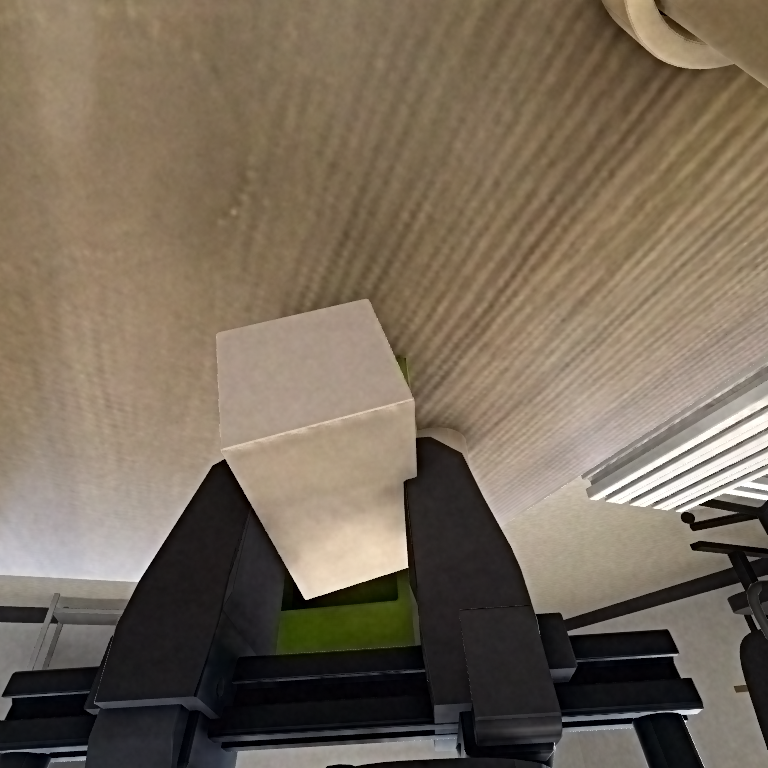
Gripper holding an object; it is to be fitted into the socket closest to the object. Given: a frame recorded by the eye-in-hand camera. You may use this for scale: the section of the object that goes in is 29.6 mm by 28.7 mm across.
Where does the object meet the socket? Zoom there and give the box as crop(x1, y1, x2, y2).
crop(50, 240, 490, 680)
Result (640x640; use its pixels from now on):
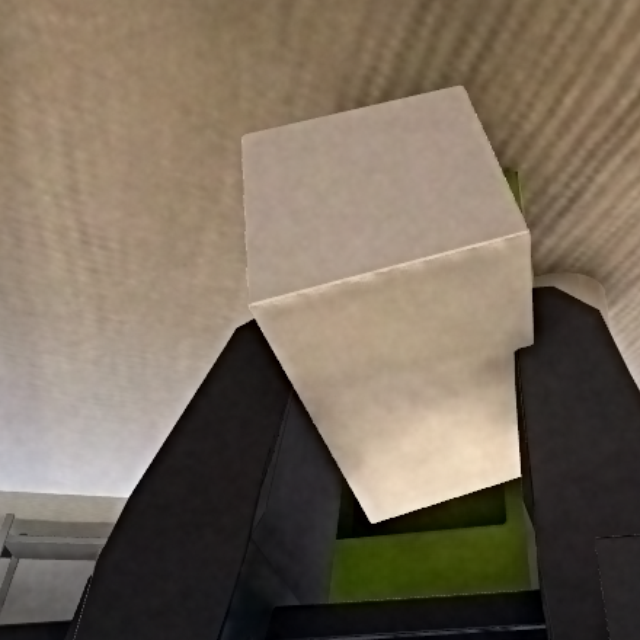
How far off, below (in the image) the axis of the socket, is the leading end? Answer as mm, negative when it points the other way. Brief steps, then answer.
Leading end at x=438, y=424, socket at x=416, y=442
Gap along the axis ≈ 4.4 mm
Pushed straight in, it lands at x=443, y=432
Its miss has a component of 8.5 px toward the top of the picture
Scale that way ≈ 5.3 px/mm
Offset = 8.5 / 5.3 = 1.6 mm
Final answer: -1.6
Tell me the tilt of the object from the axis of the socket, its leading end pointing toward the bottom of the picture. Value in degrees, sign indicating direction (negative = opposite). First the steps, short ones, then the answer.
Leading end at x=438, y=424
50 mm back along its center line: x=390, y=248
If it were straight, that would be at x=354, y=287
The difference has a component of 38.4 px toward the top of the picture
At about 6.69 px/mm, that's 38.4 / 6.69 = 5.7 mm
Its tail end leans asin(5.7 / 50) = 7° that way, so its leading end points toward the bottom of the picture
Final answer: 7
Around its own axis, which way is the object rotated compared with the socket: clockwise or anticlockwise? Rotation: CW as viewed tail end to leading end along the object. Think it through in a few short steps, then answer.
Across its leading end, its midline runs from x=359, y=448 to x=514, y=401
Matched to the socket, that would run from x=358, y=429 to x=518, y=418
So it's rolled about 14° anticlockwise
Final answer: Anticlockwise
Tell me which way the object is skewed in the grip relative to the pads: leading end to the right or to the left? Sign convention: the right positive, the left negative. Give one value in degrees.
0
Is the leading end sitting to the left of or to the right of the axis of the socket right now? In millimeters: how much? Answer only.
Right, 5.2 mm
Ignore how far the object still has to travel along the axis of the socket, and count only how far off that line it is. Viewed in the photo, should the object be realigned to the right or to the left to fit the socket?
Left
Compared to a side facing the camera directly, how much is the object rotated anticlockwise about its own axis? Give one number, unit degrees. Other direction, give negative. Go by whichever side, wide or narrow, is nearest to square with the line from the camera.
-1
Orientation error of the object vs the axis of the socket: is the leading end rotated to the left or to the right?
Left
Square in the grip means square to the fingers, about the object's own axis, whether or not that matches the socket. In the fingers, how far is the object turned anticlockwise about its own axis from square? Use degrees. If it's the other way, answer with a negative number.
14
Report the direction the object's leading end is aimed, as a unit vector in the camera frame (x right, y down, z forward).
[0.07, 0.69, 0.72]
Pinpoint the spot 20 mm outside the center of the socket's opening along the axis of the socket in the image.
x=387, y=403
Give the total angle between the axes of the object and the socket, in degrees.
8°
